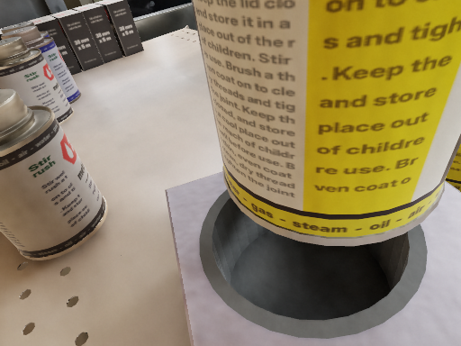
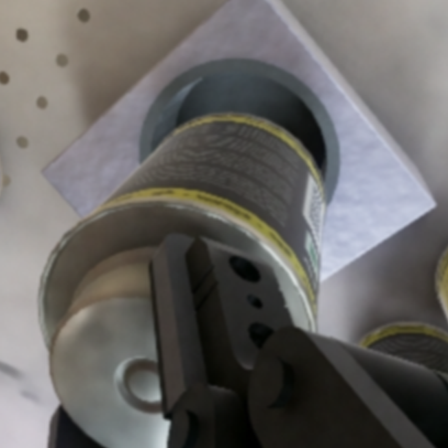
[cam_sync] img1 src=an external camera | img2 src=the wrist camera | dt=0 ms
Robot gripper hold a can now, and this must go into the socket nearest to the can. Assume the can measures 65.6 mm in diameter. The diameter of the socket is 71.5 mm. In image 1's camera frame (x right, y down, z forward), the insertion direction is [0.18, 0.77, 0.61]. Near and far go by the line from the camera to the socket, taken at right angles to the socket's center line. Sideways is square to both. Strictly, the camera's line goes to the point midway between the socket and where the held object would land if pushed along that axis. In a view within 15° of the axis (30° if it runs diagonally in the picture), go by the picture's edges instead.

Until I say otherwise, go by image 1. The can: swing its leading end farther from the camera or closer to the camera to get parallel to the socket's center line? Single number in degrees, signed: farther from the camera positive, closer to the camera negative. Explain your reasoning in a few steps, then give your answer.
Leading end at (323, 161)
30 mm back along its center line: (331, 72)
If it were straight, that would be at (325, 71)
The difference has a component of 1.2 px closer to the camera
At about 1.5 px/mm, that's 1.2 / 1.5 = 0.8 mm
Its tail end leans asin(0.8 / 30) = 2° that way, so its leading end points farther from the camera
=> -2
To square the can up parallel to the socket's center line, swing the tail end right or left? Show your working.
Leading end at (323, 161)
30 mm back along its center line: (331, 72)
If it were straight, that would be at (325, 71)
The difference has a component of 5.8 px right
At about 4.03 px/mm, that's 5.8 / 4.03 = 1.4 mm
Its tail end leans asin(1.4 / 30) = 3° that way, so its leading end points left
=> Left
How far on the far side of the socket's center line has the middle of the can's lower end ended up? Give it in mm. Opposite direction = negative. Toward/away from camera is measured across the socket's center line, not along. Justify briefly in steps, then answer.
Image 1: leading end at (323, 161), socket at (302, 226)
Image 2: leading end at (232, 201), socket at (236, 161)
Let g be the gap along the axis, d the offset away from image 1's camera, and s the offset to the right in image 1
s ≈ 7.4 mm
In image 1 it looks 20.6 mm out along the axis: 0.65 g + 0.76 d - 0.04 s = 20.6
In image 2 it looks 13.1 mm out along the axis: 0.3 g - 0.65 d + 0.7 s = 13.1
Solving: g = 30.1 mm, d = 1.7 mm
=> 1.7
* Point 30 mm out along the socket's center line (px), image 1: (300, 165)
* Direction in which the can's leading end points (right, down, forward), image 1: [0.13, 0.75, 0.64]
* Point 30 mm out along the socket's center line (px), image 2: (223, 183)
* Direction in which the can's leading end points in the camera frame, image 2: [0.21, -0.33, 0.92]
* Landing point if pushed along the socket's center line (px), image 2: (244, 177)
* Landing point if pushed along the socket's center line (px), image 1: (322, 223)
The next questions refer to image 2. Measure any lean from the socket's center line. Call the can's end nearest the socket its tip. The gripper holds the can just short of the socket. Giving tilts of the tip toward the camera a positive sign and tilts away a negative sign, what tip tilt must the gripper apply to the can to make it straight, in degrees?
-3°
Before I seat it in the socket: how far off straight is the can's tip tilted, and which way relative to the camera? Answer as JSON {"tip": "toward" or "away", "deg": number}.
{"tip": "toward", "deg": 3}
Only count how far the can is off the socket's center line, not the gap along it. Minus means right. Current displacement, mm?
-6.2 mm
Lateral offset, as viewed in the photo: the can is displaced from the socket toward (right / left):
Right
